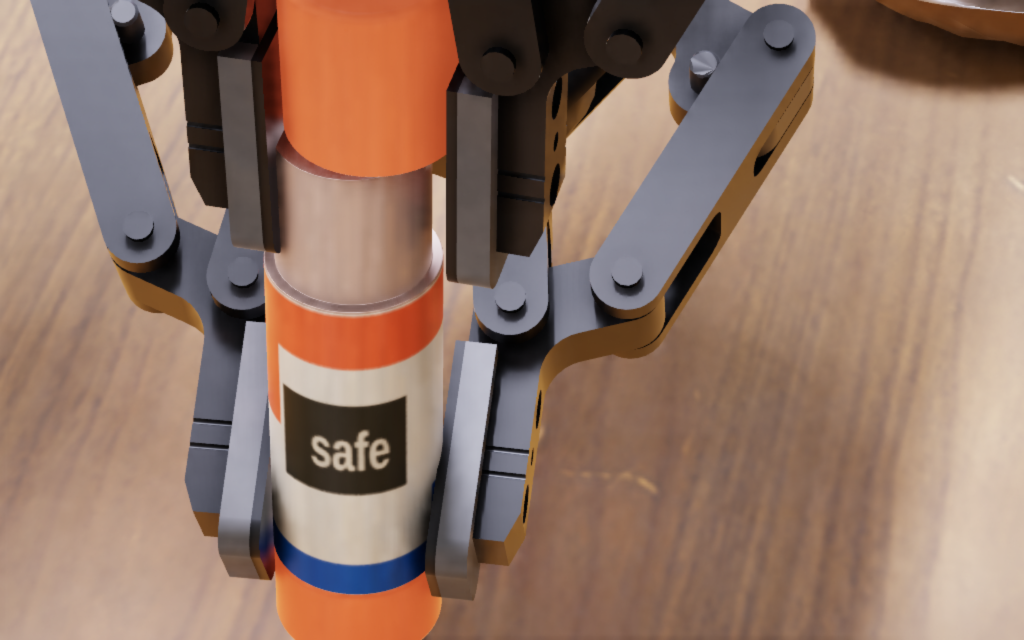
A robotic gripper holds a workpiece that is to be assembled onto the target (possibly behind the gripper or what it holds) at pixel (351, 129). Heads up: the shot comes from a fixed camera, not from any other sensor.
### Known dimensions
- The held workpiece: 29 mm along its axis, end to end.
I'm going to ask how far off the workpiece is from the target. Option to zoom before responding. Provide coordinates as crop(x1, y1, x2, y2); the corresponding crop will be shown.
crop(140, 0, 570, 430)
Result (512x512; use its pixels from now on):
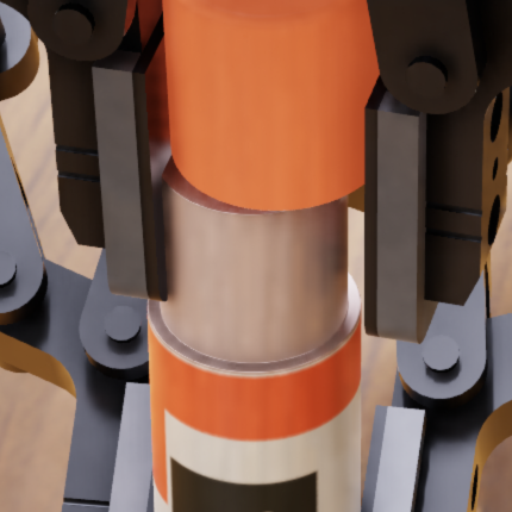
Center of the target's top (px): [251, 154]
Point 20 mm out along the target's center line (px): [249, 22]
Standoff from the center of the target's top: 3 mm
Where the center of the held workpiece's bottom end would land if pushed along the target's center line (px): [280, 159]

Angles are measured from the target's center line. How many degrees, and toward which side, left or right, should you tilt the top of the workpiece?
2 degrees, right

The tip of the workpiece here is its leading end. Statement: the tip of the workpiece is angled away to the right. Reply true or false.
true

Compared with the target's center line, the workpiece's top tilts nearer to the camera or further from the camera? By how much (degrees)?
Nearer, 1 degree

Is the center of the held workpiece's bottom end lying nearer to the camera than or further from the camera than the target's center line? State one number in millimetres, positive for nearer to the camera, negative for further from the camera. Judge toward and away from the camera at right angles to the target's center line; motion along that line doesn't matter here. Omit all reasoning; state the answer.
1

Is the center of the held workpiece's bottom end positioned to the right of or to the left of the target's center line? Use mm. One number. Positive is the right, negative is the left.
4

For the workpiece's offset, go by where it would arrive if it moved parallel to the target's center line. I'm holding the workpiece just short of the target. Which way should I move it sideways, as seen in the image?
Left.
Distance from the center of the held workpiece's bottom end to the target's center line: 4 mm
